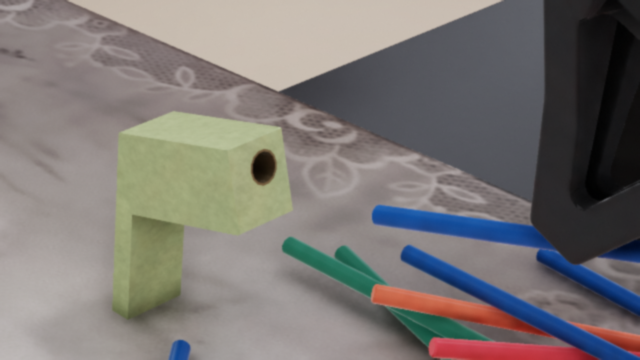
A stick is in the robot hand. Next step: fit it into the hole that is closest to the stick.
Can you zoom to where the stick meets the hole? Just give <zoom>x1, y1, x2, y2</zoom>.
<zoom>150, 10, 500, 360</zoom>
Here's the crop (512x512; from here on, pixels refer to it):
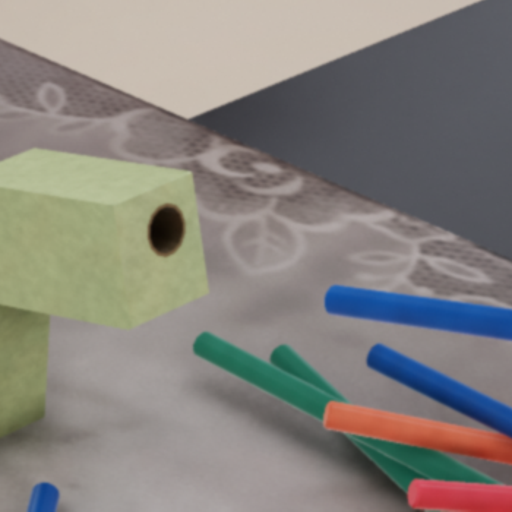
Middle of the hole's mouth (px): [166, 230]
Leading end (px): [331, 299]
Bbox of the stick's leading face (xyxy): [322, 284, 341, 315]
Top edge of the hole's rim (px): [170, 206]
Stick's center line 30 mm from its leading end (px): [490, 322]
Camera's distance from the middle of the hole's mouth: 52.4 cm
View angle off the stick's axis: 53.3°
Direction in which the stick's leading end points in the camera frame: [-0.78, -0.10, 0.62]
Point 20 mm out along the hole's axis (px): [255, 244]
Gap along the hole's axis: 31.5 mm
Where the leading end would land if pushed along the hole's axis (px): [189, 274]
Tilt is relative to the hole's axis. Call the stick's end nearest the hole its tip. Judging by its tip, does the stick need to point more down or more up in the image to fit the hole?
up
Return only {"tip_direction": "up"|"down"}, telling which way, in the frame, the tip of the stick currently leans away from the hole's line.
{"tip_direction": "down"}
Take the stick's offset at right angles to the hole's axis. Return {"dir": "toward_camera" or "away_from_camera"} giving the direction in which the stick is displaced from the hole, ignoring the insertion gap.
{"dir": "away_from_camera"}
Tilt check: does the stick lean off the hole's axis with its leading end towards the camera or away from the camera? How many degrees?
Towards, 4.8°
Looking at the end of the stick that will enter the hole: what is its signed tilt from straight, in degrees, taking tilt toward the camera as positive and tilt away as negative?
4.8°
